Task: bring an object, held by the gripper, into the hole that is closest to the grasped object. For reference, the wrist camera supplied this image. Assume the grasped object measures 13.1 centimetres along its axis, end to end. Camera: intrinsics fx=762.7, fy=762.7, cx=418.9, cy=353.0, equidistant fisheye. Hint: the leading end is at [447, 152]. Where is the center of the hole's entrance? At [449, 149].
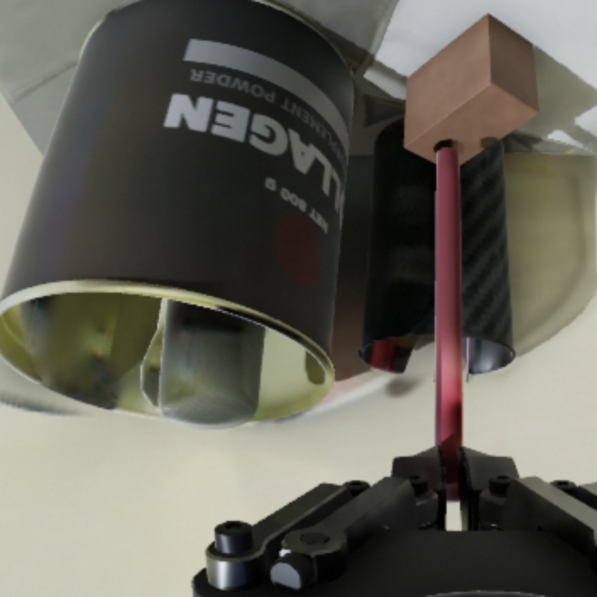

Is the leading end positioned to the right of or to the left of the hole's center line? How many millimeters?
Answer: 1 mm left

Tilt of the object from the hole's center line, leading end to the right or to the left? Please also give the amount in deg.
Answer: 1° left

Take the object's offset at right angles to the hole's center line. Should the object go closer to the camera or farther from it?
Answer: Farther

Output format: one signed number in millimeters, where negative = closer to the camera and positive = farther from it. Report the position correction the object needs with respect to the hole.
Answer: 19
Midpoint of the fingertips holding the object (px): [448, 453]
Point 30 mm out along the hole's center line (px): [449, 209]
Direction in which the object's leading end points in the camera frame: [0.01, -0.91, 0.41]
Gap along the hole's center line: 17 mm
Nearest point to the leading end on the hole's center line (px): [449, 182]
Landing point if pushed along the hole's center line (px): [448, 118]
